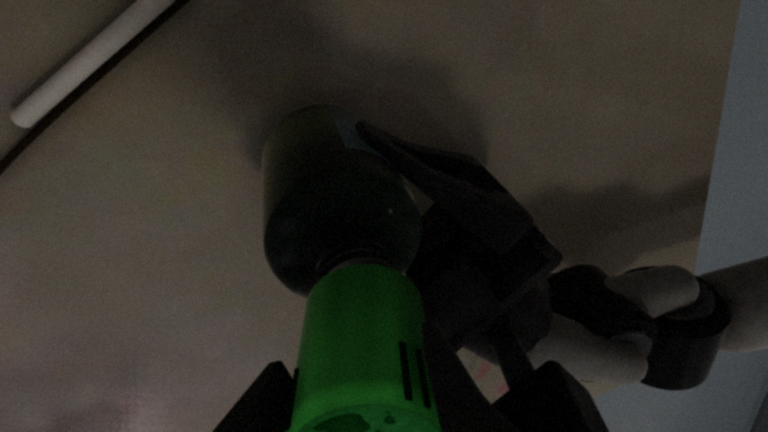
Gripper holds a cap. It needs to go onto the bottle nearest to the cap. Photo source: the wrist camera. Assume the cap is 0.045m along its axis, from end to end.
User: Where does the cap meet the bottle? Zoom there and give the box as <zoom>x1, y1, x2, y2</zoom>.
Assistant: <zoom>220, 162, 490, 432</zoom>
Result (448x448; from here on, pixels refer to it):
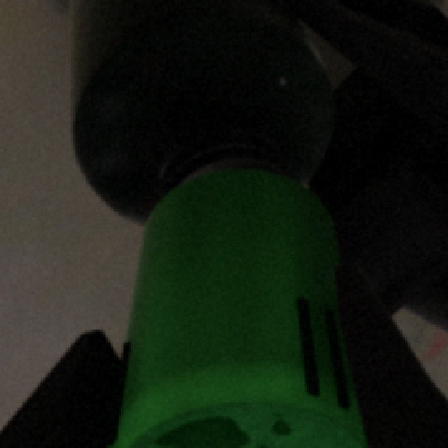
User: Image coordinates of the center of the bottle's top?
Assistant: x=231, y=211
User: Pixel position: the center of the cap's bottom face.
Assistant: x=239, y=245
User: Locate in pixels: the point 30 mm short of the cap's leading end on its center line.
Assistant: x=242, y=384
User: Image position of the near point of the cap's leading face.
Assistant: x=219, y=169
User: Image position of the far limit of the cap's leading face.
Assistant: x=256, y=312
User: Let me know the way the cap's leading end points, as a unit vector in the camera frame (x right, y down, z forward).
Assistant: [-0.06, -0.50, 0.87]
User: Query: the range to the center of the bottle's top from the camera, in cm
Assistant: 13.7 cm
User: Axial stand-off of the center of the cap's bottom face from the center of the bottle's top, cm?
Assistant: 0.78 cm
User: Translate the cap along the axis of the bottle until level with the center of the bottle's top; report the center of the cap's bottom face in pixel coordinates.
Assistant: x=231, y=217
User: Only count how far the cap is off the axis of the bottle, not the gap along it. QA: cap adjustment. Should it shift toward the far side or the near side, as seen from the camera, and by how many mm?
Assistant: Near side, 1.5 mm
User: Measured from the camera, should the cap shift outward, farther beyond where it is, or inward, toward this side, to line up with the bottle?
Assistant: Inward
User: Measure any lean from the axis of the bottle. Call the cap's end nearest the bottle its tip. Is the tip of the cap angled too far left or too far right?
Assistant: Too far right
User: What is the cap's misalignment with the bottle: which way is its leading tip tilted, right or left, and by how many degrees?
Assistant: Right, 10 degrees
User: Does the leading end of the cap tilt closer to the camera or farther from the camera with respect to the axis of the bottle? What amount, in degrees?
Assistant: farther, 6°
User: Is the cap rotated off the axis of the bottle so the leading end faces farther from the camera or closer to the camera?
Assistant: farther
